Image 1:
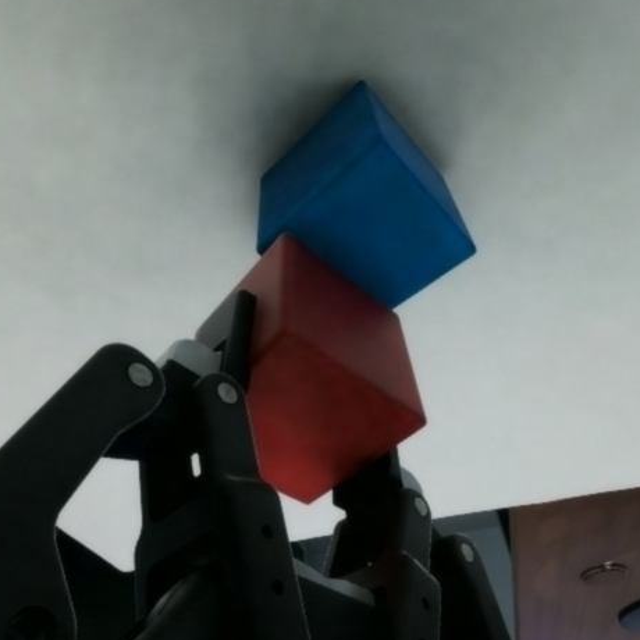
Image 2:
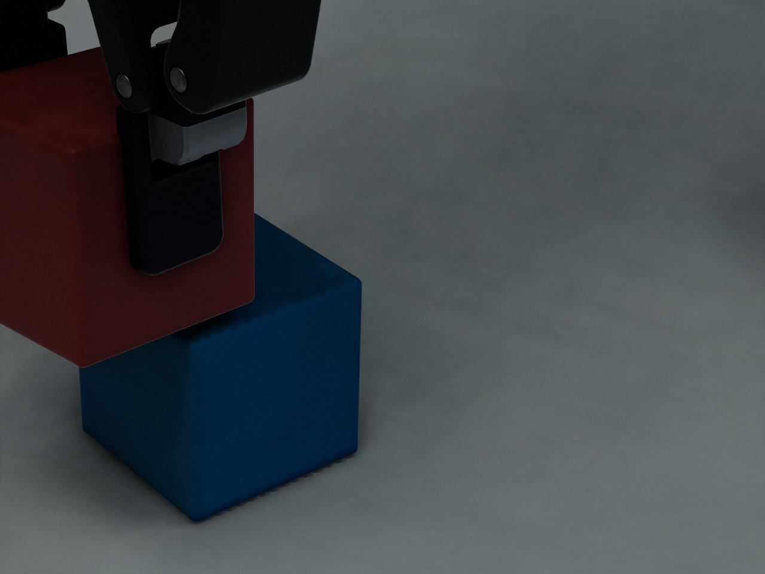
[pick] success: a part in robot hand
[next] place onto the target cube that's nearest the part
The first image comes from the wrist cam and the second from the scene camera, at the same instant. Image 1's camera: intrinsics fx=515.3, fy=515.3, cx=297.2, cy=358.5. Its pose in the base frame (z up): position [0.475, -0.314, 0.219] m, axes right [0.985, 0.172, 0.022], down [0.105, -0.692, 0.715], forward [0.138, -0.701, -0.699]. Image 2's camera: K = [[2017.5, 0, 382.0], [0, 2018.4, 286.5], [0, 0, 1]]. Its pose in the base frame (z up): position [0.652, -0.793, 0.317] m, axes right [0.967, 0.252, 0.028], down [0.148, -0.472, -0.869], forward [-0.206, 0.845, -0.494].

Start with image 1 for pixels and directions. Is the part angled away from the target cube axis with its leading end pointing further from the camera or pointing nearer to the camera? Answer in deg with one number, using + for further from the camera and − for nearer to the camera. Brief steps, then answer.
If it were straight, the part would be seen about 42° from end-on
It's seen about 37° from end-on
Its rear end leans 42 - 37 = 5° nearer to the camera, so its leading end points further from the camera
Answer: 5
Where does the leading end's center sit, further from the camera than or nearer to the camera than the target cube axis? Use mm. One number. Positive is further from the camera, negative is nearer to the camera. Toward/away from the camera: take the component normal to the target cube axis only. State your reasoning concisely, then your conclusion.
Image 1: leading end at [296, 322], target cube at [367, 253]
Image 2: leading end at [101, 300], target cube at [216, 267]
Let g be the gap along the axis, d the offset away from image 1's camera, and s the offset to the right in image 1
s ≈ -25.2 mm
In image 1 it looks 17.2 mm out along the axis: 0.57 g + 0.81 d + 0.11 s = 17.2
In image 2 it looks -6.9 mm out along the axis: 0.87 g - 0.49 d - 0.02 s = -6.9
Solving: g = 3.9 mm, d = 21.9 mm
Answer: 21.9
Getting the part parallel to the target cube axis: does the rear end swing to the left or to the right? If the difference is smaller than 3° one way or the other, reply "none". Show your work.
Leading end at [296, 322]
30 mm back along its center line: [297, 384]
If it were straight, that would be at [298, 389]
The difference has a component of 0.0 px to the left
At about 3.37 px/mm, that's 0.0 / 3.37 = 0.0 mm
Its rear end leans asin(0.0 / 30) = 0° that way
Answer: none
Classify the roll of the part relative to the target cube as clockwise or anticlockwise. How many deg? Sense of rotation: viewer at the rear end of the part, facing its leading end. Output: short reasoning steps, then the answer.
Across its leading end, its midline runs from [236, 283] to [349, 357]
Matched to the target cube, that would run from [241, 278] to [344, 361]
So it's rolled about 6° anticlockwise
Answer: Anticlockwise, 6°
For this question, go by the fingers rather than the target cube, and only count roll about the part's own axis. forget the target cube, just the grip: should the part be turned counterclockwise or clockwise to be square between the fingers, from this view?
clockwise
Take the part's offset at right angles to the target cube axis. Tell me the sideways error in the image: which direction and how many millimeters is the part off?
Left, 25.2 mm
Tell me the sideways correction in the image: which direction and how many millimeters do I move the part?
Right, 25.2 mm
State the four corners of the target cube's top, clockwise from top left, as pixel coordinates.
[253, 252], [382, 138], [480, 253], [356, 336]
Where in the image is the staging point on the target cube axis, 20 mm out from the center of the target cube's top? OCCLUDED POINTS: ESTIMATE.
[375, 293]
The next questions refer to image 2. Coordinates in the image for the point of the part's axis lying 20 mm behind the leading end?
[98, 218]
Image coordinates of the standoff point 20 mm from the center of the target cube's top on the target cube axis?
[215, 192]
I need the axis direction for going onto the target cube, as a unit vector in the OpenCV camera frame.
[-0.03, 0.87, 0.49]
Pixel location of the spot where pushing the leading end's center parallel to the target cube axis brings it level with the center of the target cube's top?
[102, 314]
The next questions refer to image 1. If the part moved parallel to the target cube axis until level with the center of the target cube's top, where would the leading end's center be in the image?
[296, 315]
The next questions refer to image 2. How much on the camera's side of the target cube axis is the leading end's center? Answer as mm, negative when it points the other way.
20.2
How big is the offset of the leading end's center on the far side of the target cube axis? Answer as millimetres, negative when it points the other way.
-20.2
